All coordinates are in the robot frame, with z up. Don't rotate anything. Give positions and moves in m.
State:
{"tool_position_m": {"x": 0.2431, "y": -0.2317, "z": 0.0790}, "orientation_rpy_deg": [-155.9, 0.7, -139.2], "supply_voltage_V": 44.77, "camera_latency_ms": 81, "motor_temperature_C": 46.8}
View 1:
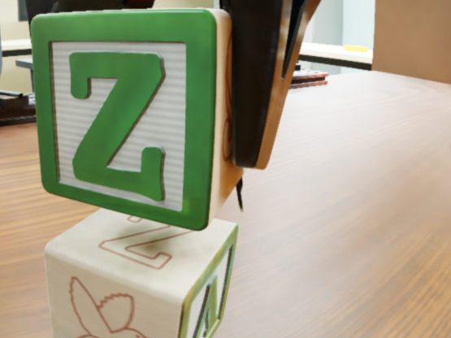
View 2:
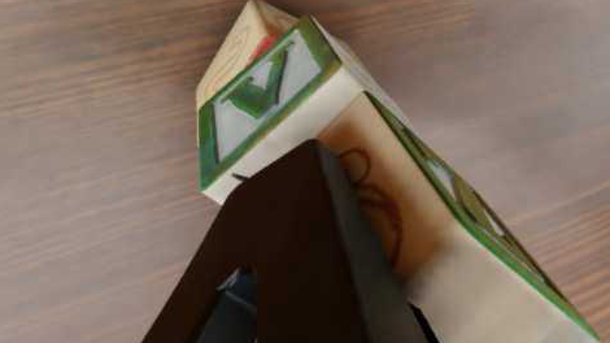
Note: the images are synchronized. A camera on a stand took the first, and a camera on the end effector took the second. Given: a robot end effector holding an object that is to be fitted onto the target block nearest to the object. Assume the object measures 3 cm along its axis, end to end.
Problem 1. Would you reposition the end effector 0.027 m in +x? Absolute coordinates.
{"x": 0.2701, "y": -0.2317, "z": 0.0790}
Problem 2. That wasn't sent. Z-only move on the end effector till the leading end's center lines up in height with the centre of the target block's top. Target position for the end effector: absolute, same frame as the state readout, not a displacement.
{"x": 0.2431, "y": -0.2317, "z": 0.0658}
